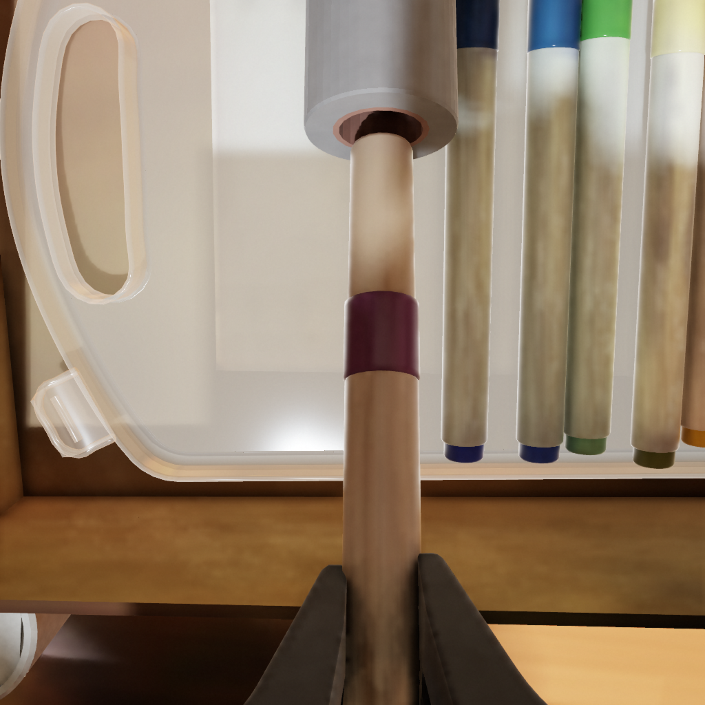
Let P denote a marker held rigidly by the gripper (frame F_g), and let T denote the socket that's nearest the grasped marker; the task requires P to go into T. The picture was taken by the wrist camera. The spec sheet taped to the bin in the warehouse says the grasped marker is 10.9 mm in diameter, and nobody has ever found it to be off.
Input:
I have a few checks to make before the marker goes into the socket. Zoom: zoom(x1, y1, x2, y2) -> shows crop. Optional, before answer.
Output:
zoom(130, 60, 520, 450)
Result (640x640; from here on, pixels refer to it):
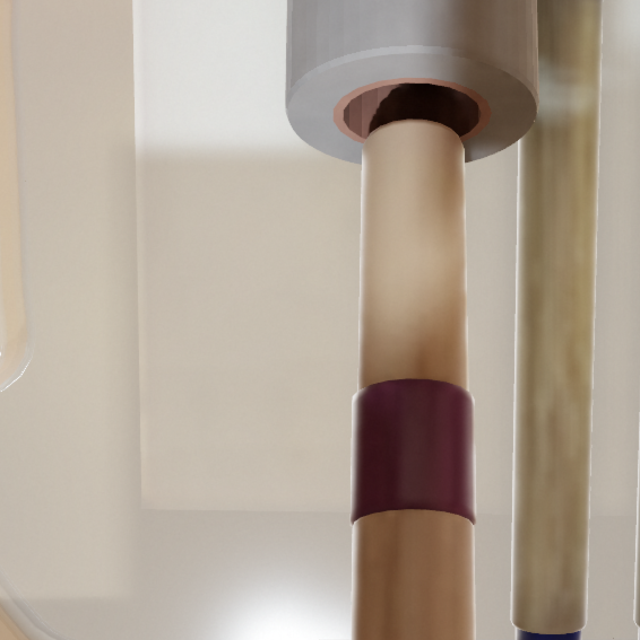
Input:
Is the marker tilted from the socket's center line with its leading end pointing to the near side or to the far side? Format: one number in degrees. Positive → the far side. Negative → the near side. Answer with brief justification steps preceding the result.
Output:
If it were straight, the marker would be seen about 64° from end-on
It's seen about 58° from end-on
Its tail end leans 64 - 58 = 6° to the near side, so its leading end points to the far side
=> 6
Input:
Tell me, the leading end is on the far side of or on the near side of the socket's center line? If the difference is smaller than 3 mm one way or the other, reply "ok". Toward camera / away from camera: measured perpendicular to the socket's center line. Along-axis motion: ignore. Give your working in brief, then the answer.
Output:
Leading end at (413, 143), socket at (411, 116)
Gap along the axis ≈ 3.1 mm
Pushed straight in, it lands at (412, 112)
Its miss has a component of 3.5 px to the near side
Scale that way ≈ 4.83 px/mm
Offset = 3.5 / 4.83 = 0.7 mm
=> ok
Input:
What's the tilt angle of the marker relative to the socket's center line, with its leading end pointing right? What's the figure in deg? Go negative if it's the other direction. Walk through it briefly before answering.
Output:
Leading end at (413, 143)
30 mm back along its center line: (412, 439)
If it were straight, that would be at (413, 449)
The difference has a component of 0.9 px left
At about 11.14 px/mm, that's 0.9 / 11.14 = 0.1 mm
Its tail end leans asin(0.1 / 30) = 0° that way
=> 0
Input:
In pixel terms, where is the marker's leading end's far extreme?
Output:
(413, 170)
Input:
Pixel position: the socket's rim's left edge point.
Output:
(342, 117)
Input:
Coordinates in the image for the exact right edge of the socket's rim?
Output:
(481, 115)
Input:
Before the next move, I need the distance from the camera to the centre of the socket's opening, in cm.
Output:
13.4 cm
